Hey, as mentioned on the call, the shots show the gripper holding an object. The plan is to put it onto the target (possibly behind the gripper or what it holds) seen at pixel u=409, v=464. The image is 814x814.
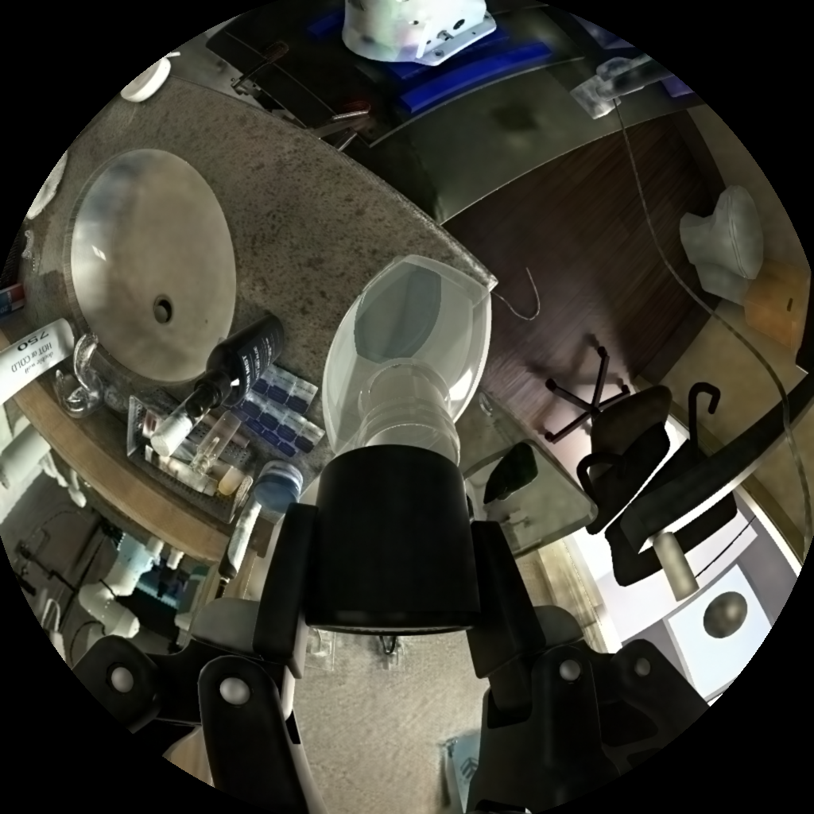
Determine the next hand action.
Swing the object's back end 2° right and 12° to the near side, pivoting on its leading end. Shift the object 6 mm right and 3 mm to the far side. Then push it straight on.
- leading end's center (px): (391, 488)
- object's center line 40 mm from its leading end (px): (391, 629)
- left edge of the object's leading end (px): (322, 487)
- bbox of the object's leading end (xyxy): [320, 442, 463, 518]
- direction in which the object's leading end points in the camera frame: [-0.02, -0.68, 0.73]
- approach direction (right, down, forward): [-0.05, -0.51, 0.86]
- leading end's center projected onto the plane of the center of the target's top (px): (391, 458)
